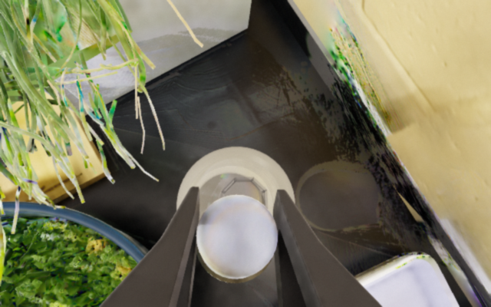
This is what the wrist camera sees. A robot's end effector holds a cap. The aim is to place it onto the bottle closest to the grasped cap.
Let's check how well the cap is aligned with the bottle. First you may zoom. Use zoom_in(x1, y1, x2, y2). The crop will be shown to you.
zoom_in(150, 127, 330, 307)
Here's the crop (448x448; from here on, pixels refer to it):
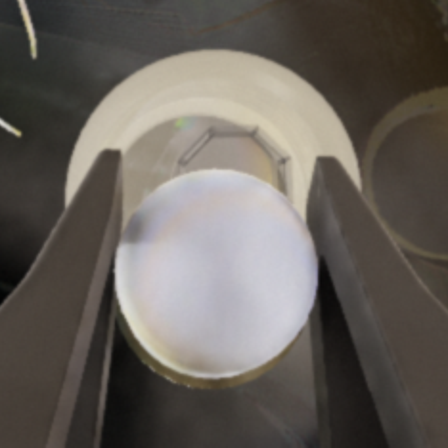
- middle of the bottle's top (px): [236, 181]
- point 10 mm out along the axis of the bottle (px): [239, 179]
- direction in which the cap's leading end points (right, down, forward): [-0.07, 0.37, 0.92]
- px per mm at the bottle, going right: 4.8
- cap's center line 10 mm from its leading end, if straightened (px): [214, 287]
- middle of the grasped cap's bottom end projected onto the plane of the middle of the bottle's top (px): [204, 269]
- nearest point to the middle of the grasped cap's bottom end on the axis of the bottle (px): [251, 172]
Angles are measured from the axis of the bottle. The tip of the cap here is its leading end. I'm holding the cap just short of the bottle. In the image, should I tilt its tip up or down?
Up
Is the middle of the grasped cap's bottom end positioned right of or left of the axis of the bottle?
left
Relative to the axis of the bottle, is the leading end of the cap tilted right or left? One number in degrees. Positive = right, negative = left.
0.0
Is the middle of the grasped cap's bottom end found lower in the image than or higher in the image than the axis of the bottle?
lower
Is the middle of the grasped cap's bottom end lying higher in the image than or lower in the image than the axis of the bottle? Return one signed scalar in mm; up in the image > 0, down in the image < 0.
-18.1
